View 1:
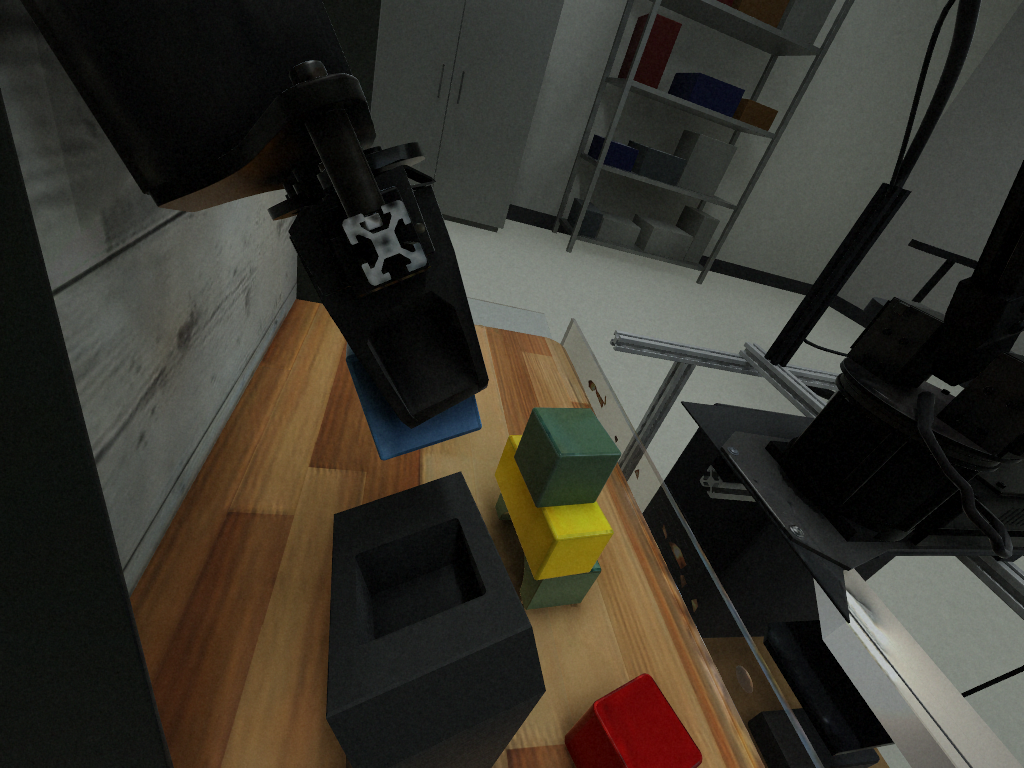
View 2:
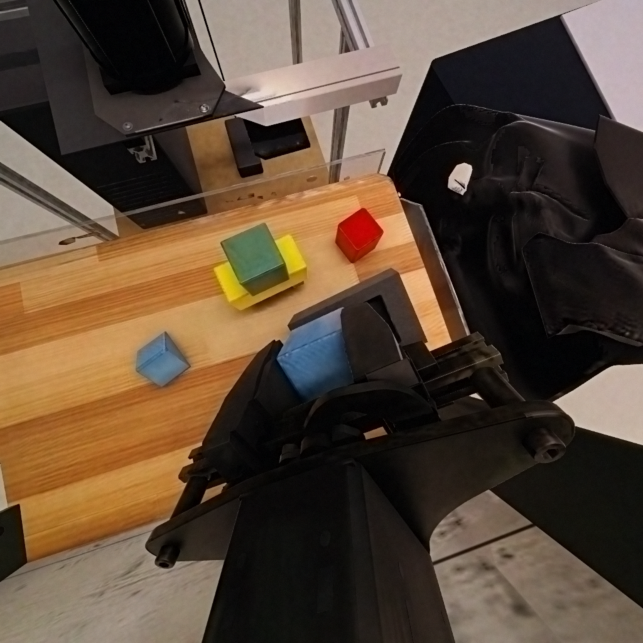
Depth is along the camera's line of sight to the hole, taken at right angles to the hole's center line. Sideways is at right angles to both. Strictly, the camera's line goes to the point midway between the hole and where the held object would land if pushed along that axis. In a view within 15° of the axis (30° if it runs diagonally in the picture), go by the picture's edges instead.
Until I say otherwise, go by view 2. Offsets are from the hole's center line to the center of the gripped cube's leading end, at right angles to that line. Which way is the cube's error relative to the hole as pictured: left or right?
Left
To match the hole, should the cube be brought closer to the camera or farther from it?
Farther
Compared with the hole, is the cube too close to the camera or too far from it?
Too close
